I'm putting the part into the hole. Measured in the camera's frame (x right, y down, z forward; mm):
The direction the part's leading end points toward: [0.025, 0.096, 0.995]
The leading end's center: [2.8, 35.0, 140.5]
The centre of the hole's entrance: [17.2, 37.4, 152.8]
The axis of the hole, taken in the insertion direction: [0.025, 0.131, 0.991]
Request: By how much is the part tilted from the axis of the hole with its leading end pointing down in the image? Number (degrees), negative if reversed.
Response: -2
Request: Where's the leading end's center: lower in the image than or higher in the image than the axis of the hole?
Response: higher
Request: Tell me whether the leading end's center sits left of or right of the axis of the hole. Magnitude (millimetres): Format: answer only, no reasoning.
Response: 14 mm left
